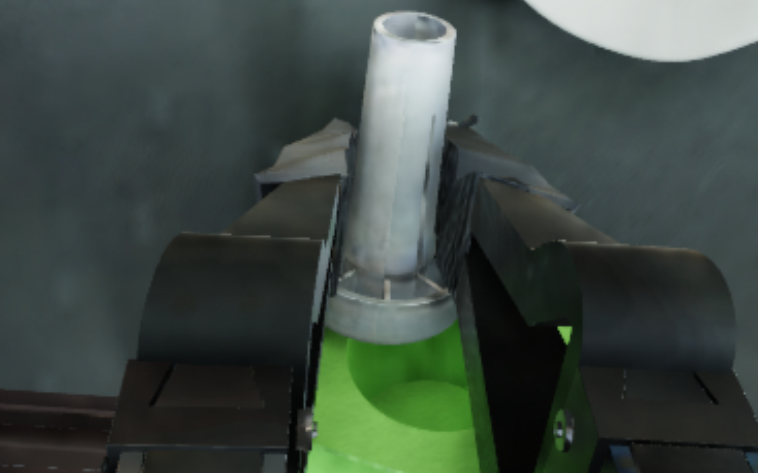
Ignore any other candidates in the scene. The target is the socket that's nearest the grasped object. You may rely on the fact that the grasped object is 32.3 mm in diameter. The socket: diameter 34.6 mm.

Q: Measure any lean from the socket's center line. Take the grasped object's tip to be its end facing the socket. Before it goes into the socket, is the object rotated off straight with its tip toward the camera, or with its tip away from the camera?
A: It's rotated with its tip toward the camera.
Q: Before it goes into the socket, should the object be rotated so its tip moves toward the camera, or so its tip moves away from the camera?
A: It should be rotated so its tip moves away from the camera.
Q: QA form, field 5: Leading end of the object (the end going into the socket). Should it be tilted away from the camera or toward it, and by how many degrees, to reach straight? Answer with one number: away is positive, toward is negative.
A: 12°
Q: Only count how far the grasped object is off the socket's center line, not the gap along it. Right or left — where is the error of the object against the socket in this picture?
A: Left
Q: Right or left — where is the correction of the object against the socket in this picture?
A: Right
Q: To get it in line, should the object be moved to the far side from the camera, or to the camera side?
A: To the camera side, 10.0 mm.
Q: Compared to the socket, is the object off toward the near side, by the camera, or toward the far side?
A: Toward the far side, 10.0 mm.
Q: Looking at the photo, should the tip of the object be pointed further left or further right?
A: It should be pointed further right.
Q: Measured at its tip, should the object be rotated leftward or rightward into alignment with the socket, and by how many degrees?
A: Rightward, 3°
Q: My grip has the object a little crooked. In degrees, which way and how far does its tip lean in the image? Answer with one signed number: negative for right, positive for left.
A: 3°
